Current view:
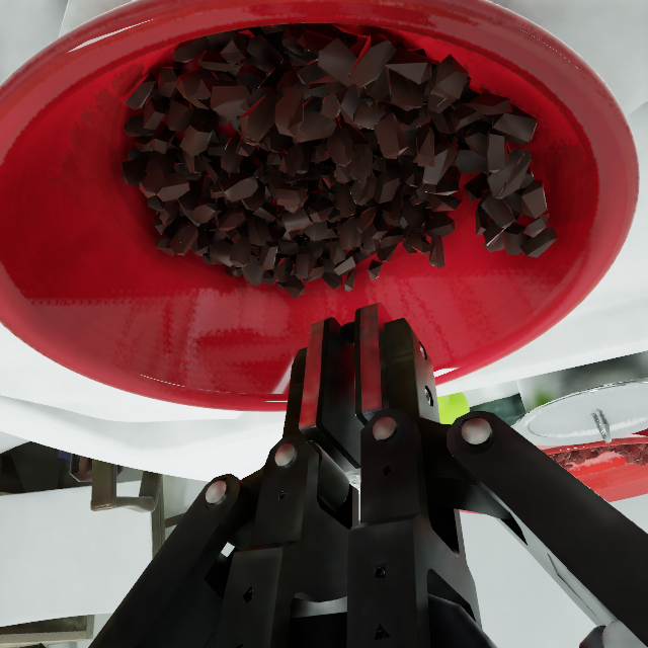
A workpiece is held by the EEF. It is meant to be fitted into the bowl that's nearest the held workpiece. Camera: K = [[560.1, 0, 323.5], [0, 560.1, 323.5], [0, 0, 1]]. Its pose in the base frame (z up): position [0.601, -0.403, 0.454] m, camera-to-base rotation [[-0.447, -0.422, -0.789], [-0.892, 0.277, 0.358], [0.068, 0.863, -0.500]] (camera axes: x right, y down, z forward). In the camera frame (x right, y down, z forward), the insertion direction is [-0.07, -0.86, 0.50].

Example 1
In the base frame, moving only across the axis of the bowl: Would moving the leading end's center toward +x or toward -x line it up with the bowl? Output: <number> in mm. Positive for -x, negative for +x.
-14
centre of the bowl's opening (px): [312, 295]
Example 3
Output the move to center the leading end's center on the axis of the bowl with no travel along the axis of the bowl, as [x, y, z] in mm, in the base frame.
[14.2, 6.2, 0.0]
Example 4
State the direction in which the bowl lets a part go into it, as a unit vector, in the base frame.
[0.00, 0.00, -1.00]
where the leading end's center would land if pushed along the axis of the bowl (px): [355, 311]
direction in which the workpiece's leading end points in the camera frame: [-0.07, -0.86, 0.51]
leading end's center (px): [357, 326]
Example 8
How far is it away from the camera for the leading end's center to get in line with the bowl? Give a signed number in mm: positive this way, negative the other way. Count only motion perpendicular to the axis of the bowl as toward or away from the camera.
-11
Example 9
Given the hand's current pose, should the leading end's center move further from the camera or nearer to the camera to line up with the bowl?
nearer
